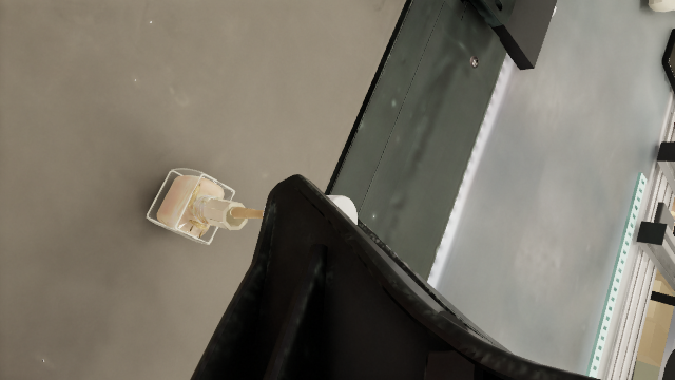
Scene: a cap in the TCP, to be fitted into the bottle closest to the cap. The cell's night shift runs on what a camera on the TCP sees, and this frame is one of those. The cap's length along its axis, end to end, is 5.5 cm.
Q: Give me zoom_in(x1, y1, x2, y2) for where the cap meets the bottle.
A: zoom_in(180, 140, 290, 250)
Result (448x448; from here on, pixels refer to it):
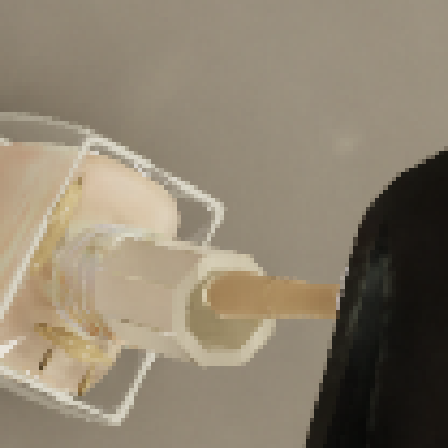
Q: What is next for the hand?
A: Swing the cap's tail end 5° toward the bottom of the picture and 8° nearer to the camera, pivoting on its leading end. Shift the cap 1.3 mm toward the bottom of the picture and 3.0 mm further from the camera. Then push it straight in.
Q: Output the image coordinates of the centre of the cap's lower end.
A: [211, 292]
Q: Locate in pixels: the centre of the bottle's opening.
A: [224, 310]
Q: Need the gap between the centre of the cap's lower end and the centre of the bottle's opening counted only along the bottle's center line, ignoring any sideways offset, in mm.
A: 2.1 mm
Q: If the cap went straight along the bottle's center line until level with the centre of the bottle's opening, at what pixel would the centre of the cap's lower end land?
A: [200, 289]
